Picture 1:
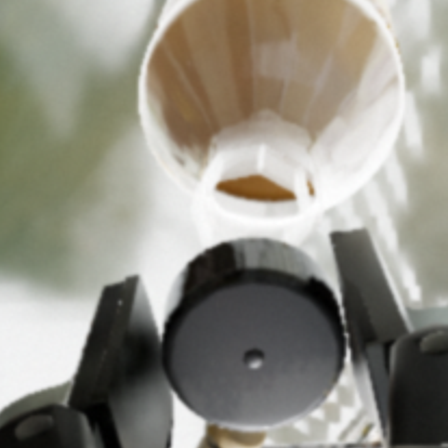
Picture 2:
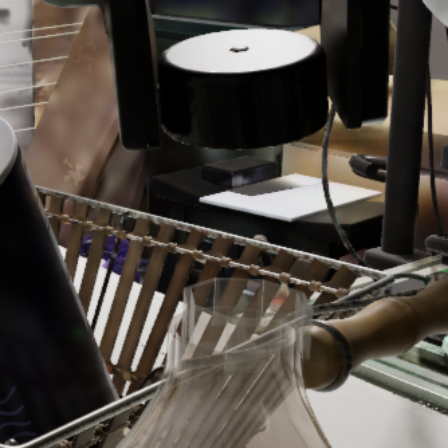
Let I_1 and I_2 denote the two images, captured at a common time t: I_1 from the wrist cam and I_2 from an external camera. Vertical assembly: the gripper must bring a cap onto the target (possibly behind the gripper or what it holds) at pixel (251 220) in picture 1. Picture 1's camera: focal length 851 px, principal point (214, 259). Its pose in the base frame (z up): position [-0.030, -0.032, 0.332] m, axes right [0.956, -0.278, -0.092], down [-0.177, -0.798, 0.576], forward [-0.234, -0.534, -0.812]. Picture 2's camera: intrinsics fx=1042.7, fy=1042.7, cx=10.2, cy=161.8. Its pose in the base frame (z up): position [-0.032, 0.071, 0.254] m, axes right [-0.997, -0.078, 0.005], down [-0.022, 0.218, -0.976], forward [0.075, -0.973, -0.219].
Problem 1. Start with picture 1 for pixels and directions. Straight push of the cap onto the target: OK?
Not yet. Tilt the cap's back end 3.0° to the left and 11.0° further from the camera, pivoting on its leading end. Shift the cap 1.9 mm to the left and 2.8 mm further from the camera. Then guide it straight on.
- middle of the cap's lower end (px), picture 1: (251, 318)
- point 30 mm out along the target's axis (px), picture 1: (241, 311)
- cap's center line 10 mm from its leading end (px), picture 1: (252, 348)
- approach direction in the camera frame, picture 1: [0.09, -0.58, 0.81]
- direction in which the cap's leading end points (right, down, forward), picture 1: [0.03, -0.42, 0.91]
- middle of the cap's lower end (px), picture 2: (243, 119)
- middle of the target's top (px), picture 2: (246, 298)
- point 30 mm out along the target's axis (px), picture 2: (255, 144)
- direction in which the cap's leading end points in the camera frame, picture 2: [0.12, 0.92, 0.36]
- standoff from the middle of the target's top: 34.9 mm
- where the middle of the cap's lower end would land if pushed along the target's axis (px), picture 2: (234, 301)
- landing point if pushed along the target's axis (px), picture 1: (261, 209)
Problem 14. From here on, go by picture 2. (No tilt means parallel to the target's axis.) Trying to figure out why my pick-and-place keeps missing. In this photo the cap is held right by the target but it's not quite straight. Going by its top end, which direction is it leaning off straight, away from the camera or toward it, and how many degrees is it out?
Toward the camera, 10.3°
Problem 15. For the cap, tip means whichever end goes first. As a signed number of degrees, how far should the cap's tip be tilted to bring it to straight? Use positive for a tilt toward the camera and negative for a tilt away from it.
+10.3°
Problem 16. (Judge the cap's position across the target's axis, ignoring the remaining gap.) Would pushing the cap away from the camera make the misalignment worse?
No
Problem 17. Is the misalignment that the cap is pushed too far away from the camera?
No
